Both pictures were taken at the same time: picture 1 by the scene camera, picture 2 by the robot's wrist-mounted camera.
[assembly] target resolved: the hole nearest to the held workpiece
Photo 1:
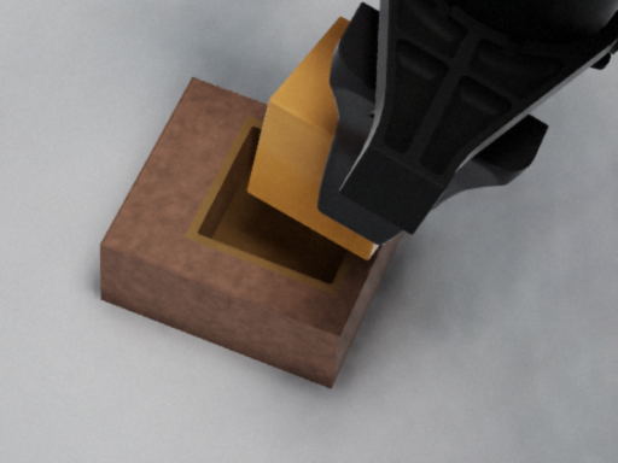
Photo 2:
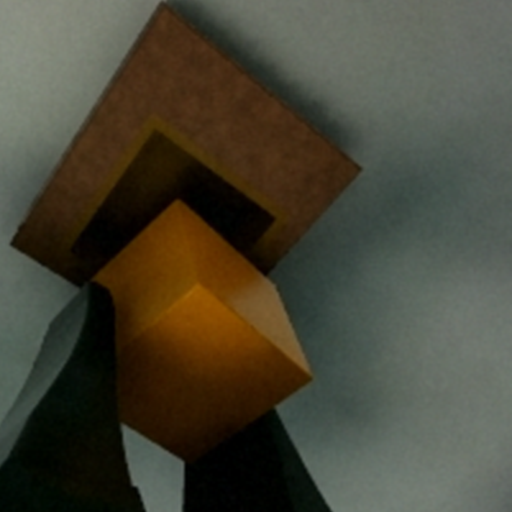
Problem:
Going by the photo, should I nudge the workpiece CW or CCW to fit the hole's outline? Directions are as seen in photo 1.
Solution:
Nudge it 9° CCW.
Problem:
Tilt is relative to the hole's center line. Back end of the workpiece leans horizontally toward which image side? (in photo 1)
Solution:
Right
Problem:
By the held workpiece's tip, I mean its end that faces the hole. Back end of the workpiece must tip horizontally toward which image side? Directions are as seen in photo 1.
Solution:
Left
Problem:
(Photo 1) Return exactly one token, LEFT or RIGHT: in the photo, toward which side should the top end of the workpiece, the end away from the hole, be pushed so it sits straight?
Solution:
LEFT
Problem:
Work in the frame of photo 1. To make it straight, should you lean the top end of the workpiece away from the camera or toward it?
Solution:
toward
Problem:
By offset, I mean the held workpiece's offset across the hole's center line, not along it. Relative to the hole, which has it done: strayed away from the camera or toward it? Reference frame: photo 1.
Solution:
away
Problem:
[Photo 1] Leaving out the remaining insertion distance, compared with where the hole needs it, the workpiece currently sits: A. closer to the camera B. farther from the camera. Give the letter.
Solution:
B
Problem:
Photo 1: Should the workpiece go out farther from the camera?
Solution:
No
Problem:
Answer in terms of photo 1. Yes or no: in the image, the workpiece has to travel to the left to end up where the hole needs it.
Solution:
Yes
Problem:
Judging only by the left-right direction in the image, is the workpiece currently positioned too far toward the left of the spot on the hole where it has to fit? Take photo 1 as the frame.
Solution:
No
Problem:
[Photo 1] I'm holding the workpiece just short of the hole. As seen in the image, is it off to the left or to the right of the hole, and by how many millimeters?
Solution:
To the right, 13 mm
